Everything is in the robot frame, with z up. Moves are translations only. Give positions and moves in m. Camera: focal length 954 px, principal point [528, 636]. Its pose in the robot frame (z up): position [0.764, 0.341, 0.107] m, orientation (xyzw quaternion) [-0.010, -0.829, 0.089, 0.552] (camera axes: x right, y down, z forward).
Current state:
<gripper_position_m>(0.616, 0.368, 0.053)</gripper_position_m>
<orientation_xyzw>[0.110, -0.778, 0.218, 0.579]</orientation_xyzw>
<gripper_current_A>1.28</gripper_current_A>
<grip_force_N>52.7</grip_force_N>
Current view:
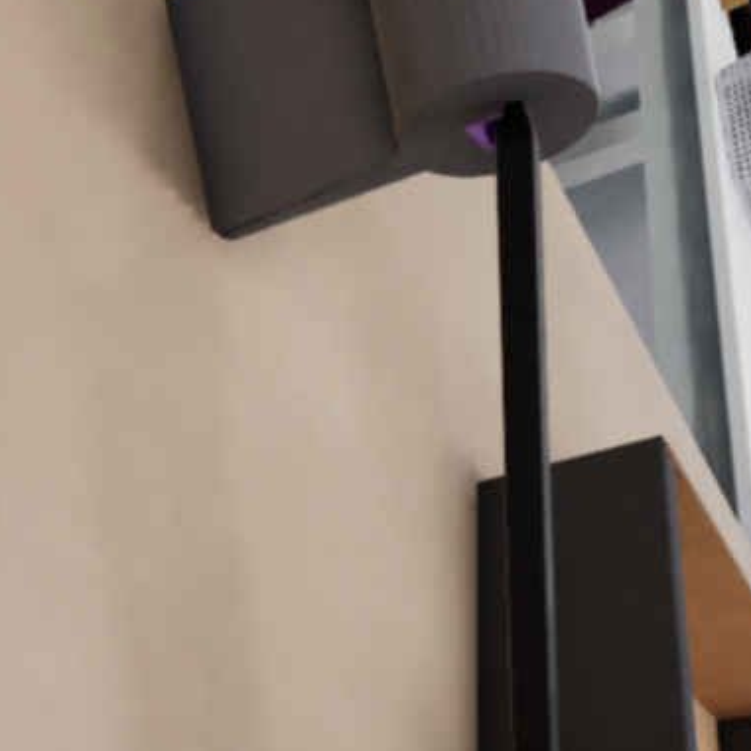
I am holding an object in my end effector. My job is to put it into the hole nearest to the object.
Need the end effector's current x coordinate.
0.616
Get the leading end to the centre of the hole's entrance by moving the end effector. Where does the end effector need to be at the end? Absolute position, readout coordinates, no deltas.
(0.610, 0.366, 0.048)
